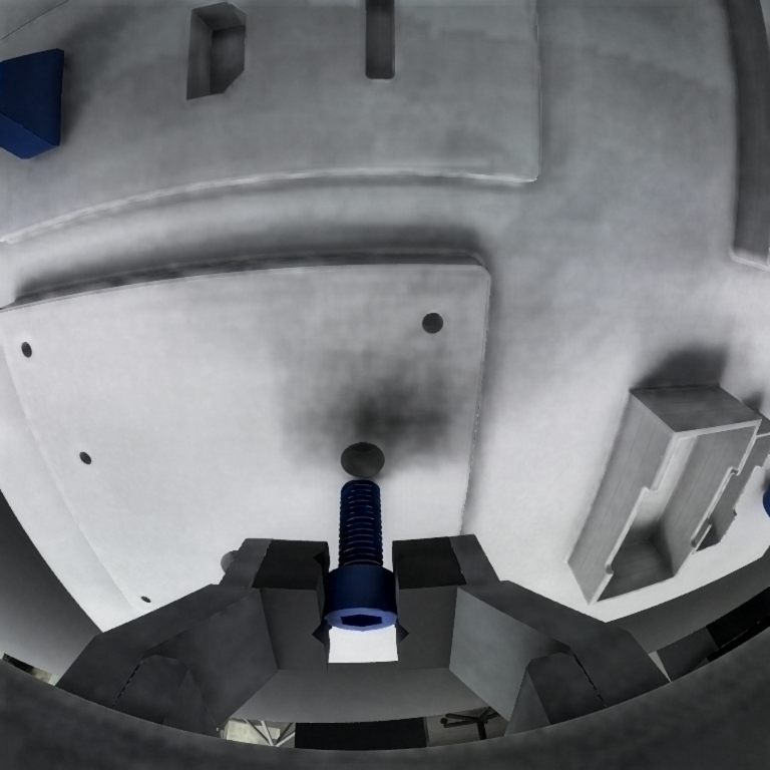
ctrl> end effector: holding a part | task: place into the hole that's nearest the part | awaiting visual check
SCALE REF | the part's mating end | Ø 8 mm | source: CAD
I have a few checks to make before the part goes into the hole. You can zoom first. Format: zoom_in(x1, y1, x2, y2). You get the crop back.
zoom_in(240, 360, 510, 630)
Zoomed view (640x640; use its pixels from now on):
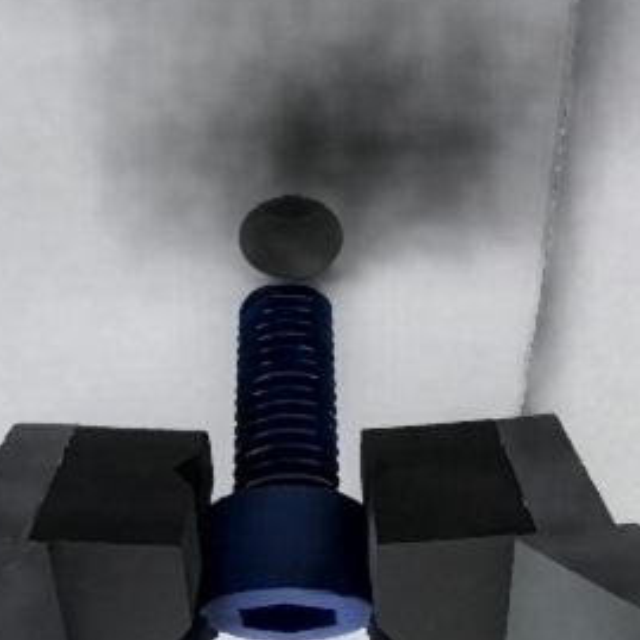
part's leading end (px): [285, 307]
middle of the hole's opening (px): [291, 239]
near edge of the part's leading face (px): [284, 278]
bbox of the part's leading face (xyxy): [238, 278, 332, 335]
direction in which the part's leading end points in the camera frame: [-0.04, -0.61, 0.79]
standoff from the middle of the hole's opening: 4 mm
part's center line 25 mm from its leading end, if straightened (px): [291, 546]
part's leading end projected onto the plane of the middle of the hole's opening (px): [285, 281]
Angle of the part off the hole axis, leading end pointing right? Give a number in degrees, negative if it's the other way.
1
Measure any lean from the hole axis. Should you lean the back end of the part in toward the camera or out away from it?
toward
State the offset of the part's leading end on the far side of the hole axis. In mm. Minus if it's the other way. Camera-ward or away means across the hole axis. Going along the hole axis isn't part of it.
5
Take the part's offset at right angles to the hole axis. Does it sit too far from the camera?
Yes.
